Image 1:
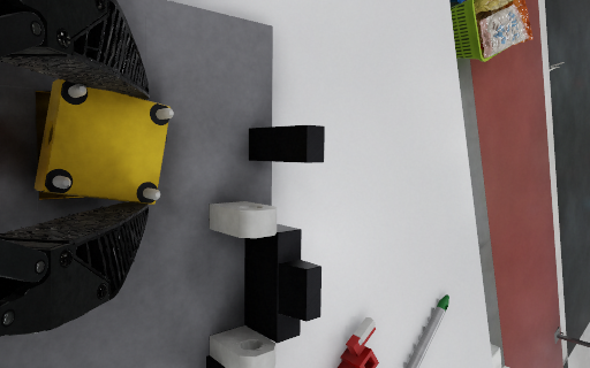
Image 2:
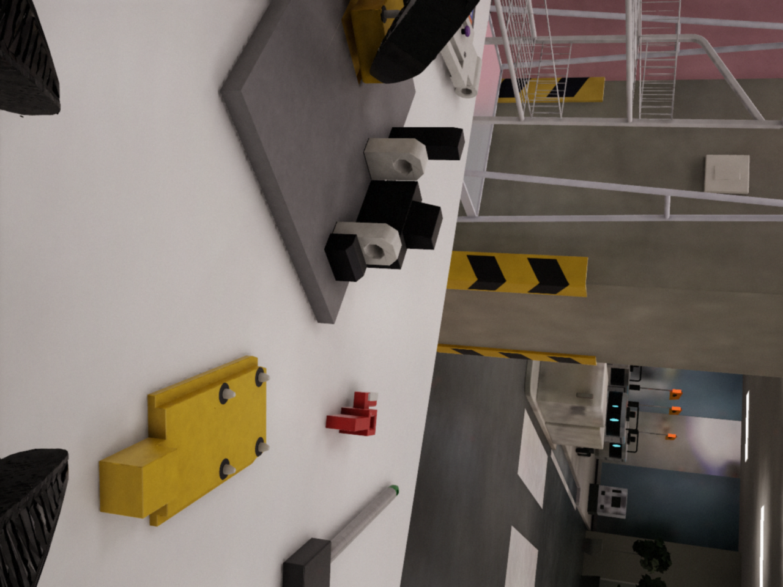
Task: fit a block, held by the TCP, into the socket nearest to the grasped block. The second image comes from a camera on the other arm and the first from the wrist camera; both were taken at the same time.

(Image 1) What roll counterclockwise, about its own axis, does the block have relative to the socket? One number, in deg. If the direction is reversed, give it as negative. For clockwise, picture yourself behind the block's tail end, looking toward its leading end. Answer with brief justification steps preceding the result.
Across its leading end, its midline runs from (91, 195) to (107, 96)
Matched to the socket, that would run from (100, 195) to (98, 95)
So it's rolled about 11° clockwise
Final answer: -11
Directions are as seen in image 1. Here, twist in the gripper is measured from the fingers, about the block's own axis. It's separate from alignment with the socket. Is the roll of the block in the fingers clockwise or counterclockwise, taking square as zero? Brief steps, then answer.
Across its leading end, its midline runs from (91, 195) to (107, 96)
Square in the fingers, that would run from (99, 195) to (99, 95)
So it's rolled about 9° clockwise
Final answer: Clockwise
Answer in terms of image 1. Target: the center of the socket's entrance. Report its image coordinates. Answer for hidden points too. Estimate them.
(95, 146)
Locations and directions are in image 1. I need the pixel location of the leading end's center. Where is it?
(99, 145)
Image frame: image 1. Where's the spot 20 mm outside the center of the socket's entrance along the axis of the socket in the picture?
(109, 146)
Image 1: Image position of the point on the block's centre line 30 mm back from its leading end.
(122, 145)
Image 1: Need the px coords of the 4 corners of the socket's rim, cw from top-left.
(33, 88), (146, 98), (147, 194), (38, 201)
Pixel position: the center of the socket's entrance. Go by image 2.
(361, 31)
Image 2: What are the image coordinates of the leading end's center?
(366, 32)
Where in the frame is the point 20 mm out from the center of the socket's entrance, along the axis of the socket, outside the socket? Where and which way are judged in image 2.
(392, 30)
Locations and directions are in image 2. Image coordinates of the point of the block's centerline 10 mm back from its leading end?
(382, 31)
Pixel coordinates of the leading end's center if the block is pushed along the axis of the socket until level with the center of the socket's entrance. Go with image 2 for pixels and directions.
(361, 32)
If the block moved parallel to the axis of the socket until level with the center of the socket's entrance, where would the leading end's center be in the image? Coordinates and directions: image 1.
(97, 145)
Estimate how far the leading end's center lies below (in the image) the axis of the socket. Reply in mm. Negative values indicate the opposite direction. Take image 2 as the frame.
0.3
